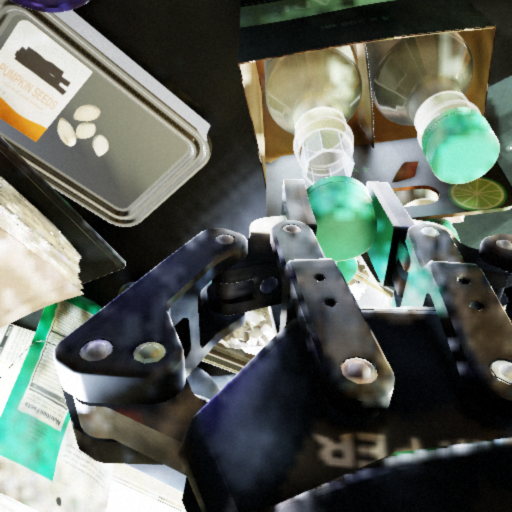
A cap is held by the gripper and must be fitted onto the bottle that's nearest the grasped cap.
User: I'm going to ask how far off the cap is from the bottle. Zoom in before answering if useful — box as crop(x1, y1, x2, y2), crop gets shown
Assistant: crop(220, 100, 410, 290)
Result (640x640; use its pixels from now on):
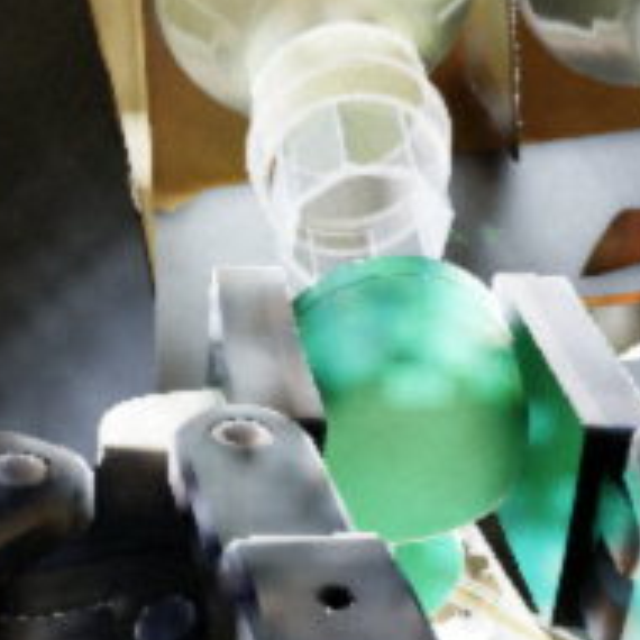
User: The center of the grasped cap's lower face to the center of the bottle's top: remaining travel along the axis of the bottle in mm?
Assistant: 24.0 mm
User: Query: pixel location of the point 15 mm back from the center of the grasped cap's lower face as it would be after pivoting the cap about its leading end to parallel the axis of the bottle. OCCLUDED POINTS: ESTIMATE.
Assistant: (403, 443)
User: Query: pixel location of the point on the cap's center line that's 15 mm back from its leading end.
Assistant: (403, 445)
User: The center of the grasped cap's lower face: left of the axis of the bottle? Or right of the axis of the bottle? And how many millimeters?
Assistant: Left, 0.1 mm
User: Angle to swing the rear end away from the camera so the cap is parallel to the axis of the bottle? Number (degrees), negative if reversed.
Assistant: -1
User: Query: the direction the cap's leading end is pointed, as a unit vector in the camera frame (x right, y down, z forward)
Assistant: [0.00, -0.72, 0.69]
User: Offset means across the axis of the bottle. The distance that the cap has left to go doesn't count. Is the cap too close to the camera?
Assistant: Yes.
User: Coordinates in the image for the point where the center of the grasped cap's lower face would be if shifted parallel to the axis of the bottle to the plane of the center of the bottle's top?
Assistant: (361, 220)
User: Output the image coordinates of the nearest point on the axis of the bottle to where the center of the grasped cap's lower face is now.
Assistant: (389, 365)
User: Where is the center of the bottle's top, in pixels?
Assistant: (365, 236)
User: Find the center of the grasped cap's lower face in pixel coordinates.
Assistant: (385, 349)
